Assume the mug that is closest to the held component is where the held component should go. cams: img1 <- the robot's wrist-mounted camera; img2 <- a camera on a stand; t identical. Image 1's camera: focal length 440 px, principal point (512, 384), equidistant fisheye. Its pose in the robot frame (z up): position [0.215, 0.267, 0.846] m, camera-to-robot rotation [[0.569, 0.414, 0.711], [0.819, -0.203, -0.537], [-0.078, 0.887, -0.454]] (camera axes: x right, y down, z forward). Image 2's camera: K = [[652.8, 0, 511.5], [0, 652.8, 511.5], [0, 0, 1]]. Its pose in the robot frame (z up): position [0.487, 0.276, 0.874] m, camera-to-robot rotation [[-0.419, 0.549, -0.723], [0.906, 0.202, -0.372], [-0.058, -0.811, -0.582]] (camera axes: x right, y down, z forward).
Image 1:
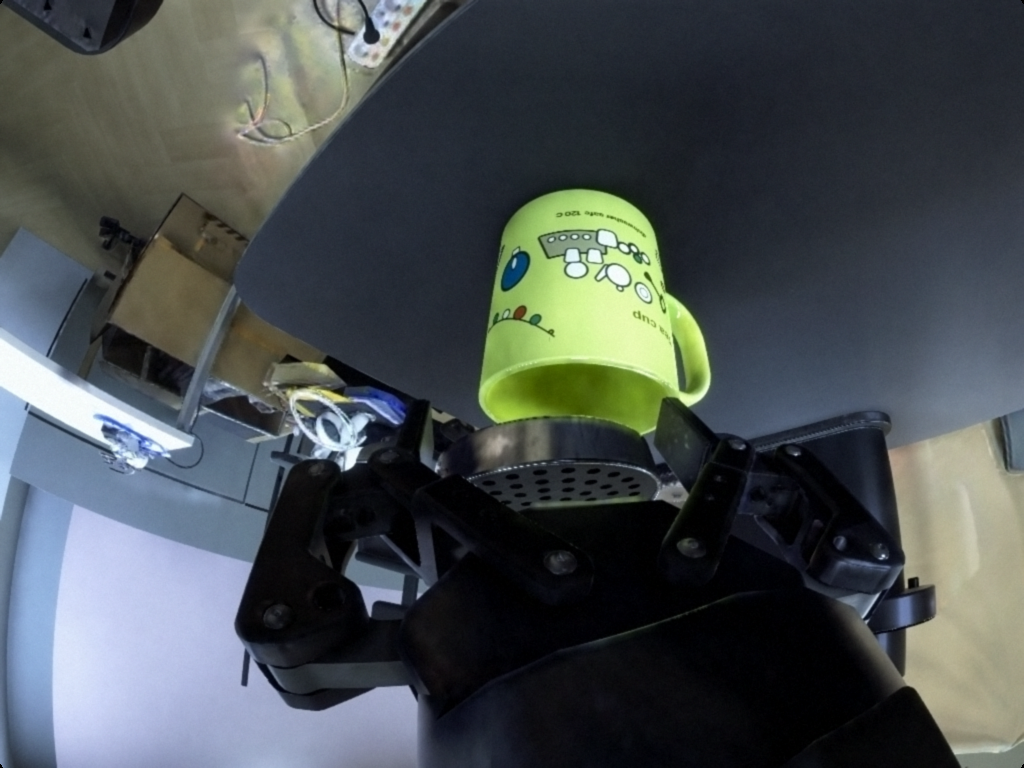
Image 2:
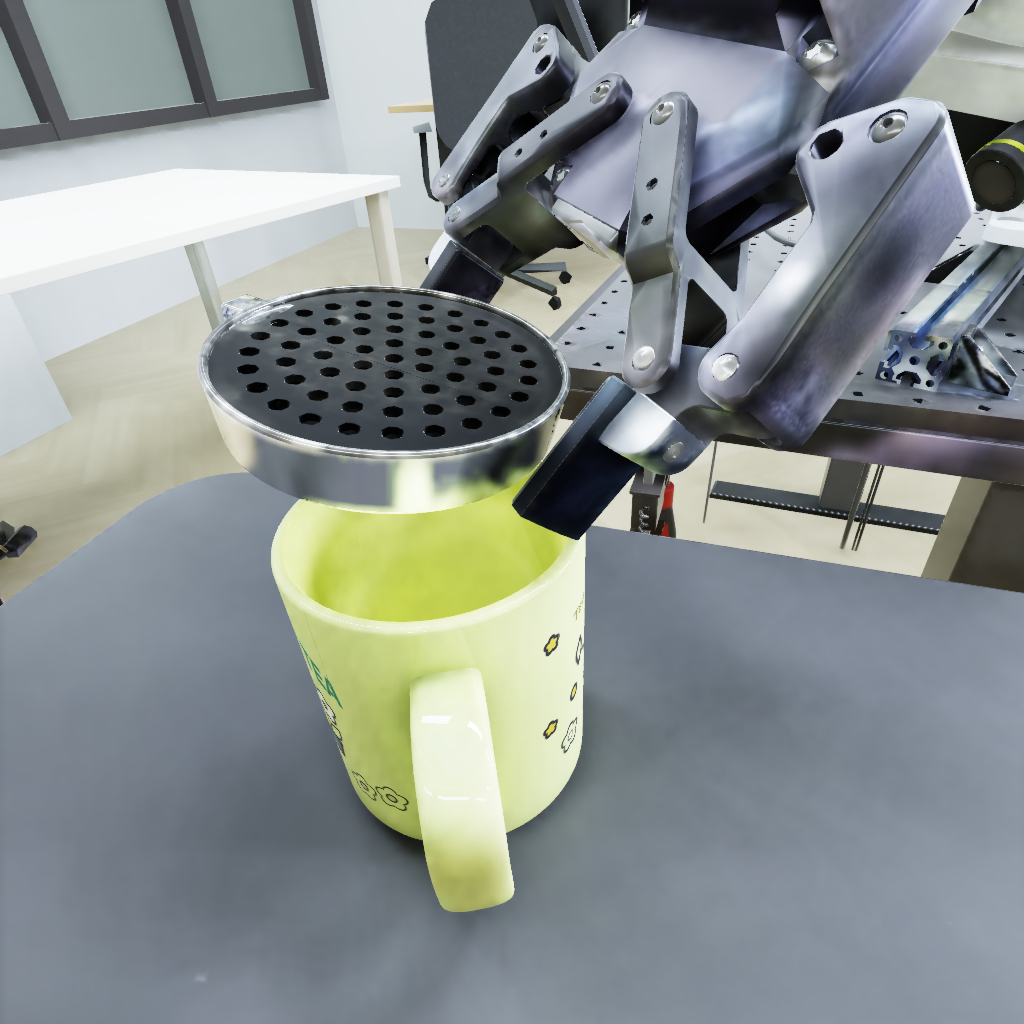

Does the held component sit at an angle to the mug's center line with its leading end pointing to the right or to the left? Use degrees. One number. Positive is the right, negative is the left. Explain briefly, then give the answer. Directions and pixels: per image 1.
Leading end at (543, 466)
10 mm back along its center line: (545, 489)
If it were straight, that would be at (541, 490)
The difference has a component of 3.8 px to the right
At about 2.54 px/mm, that's 3.8 / 2.54 = 1.5 mm
Its back end leans asin(1.5 / 10) = 9° that way, so its leading end points to the left
=> -9
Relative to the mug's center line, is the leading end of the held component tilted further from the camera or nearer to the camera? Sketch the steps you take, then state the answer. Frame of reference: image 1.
Leading end at (543, 466)
10 mm back along its center line: (545, 489)
If it were straight, that would be at (541, 490)
The difference has a component of 0.6 px nearer to the camera
At about 0.59 px/mm, that's 0.6 / 0.59 = 1.0 mm
Its back end leans asin(1.0 / 10) = 6° that way, so its leading end points further from the camera
=> Further
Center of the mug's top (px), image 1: (579, 410)
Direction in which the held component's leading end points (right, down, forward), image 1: [-0.06, -0.83, 0.56]
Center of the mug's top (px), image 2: (430, 517)
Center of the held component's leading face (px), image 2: (394, 414)
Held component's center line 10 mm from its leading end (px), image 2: (394, 381)
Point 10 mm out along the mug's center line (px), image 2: (425, 486)
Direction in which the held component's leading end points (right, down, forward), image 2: [-0.12, 0.77, 0.62]
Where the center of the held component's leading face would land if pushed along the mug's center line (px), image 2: (408, 493)
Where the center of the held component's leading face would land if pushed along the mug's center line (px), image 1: (546, 408)
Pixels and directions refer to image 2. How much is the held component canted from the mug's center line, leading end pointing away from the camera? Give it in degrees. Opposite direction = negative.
5
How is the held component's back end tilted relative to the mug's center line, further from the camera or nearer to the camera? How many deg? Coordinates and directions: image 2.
5° nearer
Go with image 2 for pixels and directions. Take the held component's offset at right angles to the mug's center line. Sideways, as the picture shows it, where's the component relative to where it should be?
Too far left
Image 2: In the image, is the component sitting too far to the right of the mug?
No
